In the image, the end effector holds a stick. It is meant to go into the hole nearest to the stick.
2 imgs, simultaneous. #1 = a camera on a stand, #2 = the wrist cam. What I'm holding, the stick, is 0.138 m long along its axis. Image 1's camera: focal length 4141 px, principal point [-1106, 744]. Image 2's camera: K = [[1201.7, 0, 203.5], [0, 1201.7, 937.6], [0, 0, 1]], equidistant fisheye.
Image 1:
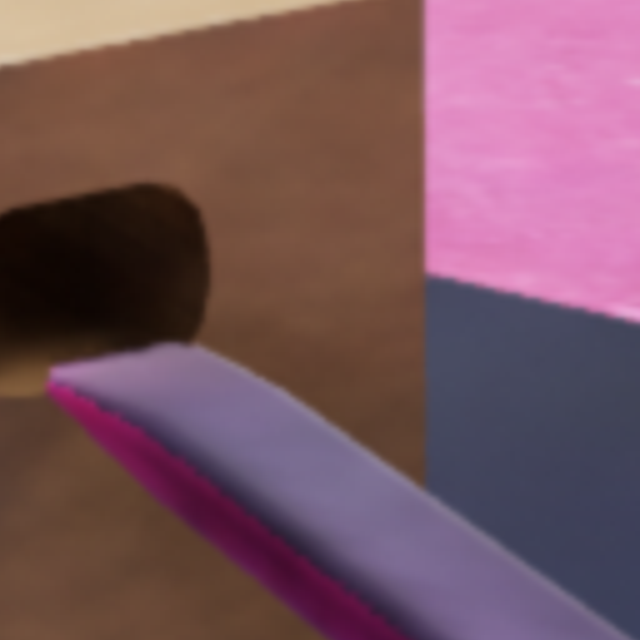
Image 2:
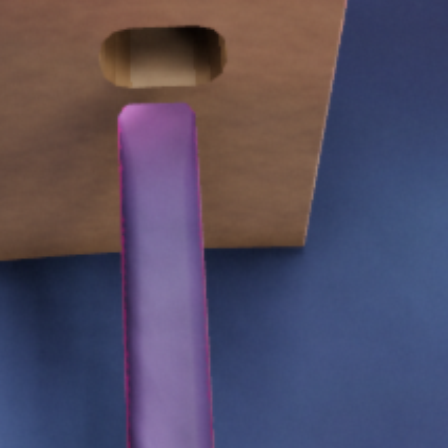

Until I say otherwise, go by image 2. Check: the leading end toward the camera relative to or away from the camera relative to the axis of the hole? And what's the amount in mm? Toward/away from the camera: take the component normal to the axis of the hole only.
away, 2 mm
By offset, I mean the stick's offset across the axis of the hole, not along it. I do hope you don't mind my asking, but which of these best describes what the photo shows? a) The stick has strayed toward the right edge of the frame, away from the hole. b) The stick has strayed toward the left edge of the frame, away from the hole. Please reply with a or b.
b
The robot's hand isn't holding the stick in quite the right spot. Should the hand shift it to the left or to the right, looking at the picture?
It should shift it to the right.
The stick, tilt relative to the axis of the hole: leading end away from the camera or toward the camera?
toward
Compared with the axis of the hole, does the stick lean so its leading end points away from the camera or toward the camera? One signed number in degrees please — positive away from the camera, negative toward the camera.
-2
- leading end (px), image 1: [113, 362]
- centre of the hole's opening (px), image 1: [83, 290]
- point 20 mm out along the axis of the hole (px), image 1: [282, 422]
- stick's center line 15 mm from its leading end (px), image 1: [262, 477]
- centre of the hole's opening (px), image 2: [163, 57]
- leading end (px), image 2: [156, 105]
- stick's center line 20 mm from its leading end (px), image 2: [163, 274]
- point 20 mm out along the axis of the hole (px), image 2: [171, 215]
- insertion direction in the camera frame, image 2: [-0.05, -1.00, 0.01]
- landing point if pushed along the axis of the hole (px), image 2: [154, 69]
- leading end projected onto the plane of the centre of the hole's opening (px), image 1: [67, 330]
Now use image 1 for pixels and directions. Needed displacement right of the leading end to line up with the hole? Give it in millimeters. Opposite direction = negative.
1
